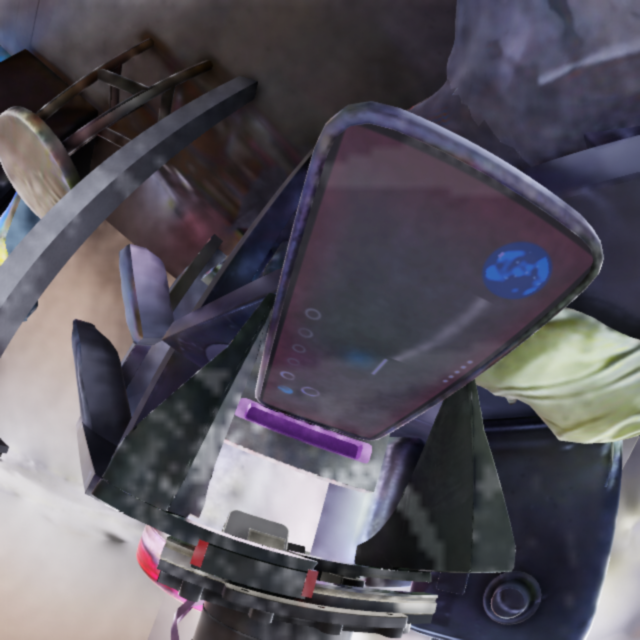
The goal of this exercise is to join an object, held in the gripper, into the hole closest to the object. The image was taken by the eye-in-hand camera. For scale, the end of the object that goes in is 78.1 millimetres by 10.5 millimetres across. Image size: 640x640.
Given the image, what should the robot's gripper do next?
Swing the object's tail end 4° to the left and 5° toward the bottom of the picture, pivoting on its leading end. Turn it 2° clockwise, as seen from its tail end. Move the object 5 mm to the left and 7 mm toward the bottom of the picture. Then slide it straight in.
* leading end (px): (316, 417)
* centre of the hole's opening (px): (304, 431)
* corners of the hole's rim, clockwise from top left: (250, 401), (364, 443), (359, 460), (243, 417)
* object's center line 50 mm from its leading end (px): (341, 387)
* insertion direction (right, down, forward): [-0.18, 0.49, 0.85]
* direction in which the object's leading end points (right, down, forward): [-0.25, 0.55, 0.80]
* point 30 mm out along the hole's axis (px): (311, 423)
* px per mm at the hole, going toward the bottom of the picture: 1.5
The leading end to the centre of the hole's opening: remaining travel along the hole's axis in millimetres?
Hard to tell from nearly end-on: probably 0 to 17 mm. A side view would help.
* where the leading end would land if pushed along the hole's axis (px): (312, 421)
